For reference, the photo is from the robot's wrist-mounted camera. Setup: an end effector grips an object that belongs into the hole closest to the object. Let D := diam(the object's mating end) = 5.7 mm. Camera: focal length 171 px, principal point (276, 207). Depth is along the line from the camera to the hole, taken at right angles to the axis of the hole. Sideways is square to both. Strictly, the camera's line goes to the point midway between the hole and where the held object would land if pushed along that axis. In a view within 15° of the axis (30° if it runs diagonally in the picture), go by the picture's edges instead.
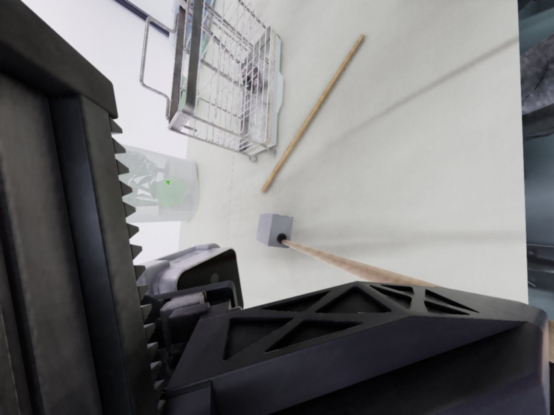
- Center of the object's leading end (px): (283, 241)
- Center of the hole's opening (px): (281, 238)
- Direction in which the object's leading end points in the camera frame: [-0.34, 0.05, 0.94]
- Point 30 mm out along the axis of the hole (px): (293, 242)
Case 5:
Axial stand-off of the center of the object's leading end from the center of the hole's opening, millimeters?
Can't tell exactly at this size: roughly 0 to 18 mm. A closer look would help.
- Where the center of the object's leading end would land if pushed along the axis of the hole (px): (282, 241)
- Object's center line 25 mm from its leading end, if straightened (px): (293, 245)
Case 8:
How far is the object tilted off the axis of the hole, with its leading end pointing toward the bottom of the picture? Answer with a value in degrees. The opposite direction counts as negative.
0
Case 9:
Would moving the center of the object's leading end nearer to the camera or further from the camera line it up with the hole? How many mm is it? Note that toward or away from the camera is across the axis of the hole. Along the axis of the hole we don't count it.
1.7 mm nearer
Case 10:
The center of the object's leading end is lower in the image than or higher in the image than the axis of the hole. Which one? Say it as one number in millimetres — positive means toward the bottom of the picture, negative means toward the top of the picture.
2.5
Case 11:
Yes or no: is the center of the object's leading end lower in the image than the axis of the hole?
Yes
